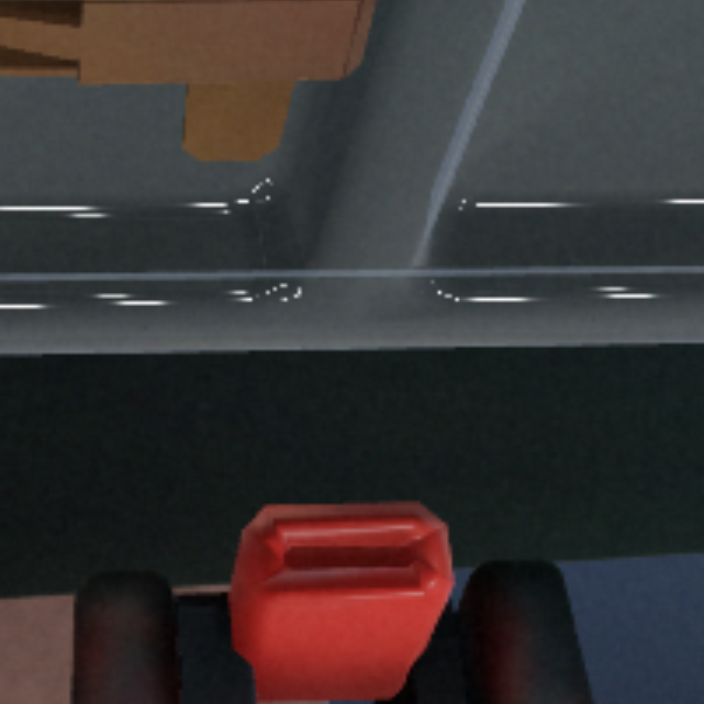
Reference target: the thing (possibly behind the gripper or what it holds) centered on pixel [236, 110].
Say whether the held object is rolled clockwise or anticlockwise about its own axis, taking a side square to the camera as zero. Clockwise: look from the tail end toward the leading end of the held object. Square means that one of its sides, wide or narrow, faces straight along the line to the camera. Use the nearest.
clockwise
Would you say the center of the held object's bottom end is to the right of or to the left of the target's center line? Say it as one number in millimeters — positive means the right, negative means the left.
2
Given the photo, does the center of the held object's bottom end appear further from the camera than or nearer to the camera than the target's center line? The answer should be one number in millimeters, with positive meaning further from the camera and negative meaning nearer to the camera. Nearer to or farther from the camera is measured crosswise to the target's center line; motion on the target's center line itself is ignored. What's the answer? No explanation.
6
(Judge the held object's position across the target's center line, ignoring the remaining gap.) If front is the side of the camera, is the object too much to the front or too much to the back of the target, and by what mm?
Too much to the back, 6 mm.
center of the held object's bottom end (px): (326, 557)
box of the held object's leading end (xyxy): [218, 498, 444, 610]
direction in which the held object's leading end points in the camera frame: [-0.05, -0.88, 0.47]
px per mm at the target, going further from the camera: 13.3
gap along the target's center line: 18 mm
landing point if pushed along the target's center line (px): (280, 184)
